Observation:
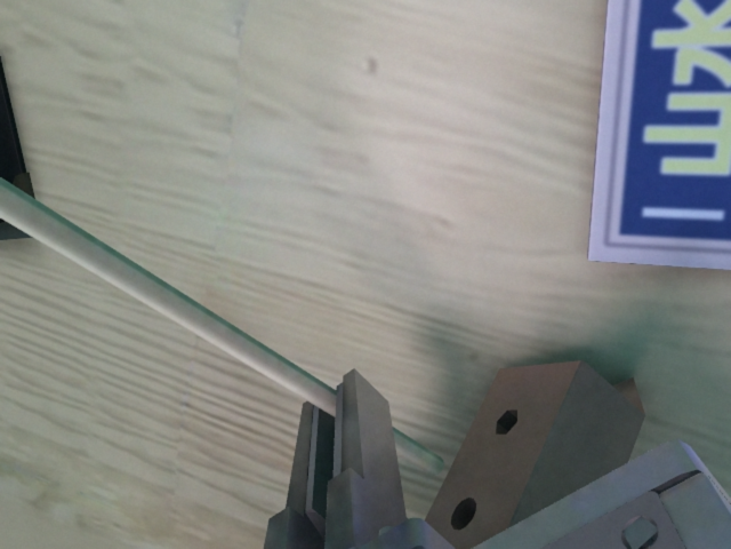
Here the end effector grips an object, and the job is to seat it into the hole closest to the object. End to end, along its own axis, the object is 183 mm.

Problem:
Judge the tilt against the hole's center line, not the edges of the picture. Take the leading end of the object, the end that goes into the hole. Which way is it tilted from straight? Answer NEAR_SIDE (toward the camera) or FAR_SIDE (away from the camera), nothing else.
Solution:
FAR_SIDE
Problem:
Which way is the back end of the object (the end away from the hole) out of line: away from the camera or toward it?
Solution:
Toward it
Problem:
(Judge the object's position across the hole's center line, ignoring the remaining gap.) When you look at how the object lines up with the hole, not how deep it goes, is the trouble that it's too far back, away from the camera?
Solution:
Yes
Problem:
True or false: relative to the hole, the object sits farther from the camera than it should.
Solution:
True
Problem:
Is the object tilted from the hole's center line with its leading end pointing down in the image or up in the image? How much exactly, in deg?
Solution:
4° up
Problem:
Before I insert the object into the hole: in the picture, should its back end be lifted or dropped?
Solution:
Lifted
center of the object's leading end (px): (436, 466)
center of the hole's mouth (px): (463, 513)
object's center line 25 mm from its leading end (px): (392, 438)
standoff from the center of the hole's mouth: 12.2 mm
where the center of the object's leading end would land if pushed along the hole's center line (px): (463, 486)
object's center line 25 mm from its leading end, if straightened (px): (379, 423)
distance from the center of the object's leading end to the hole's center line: 11.0 mm
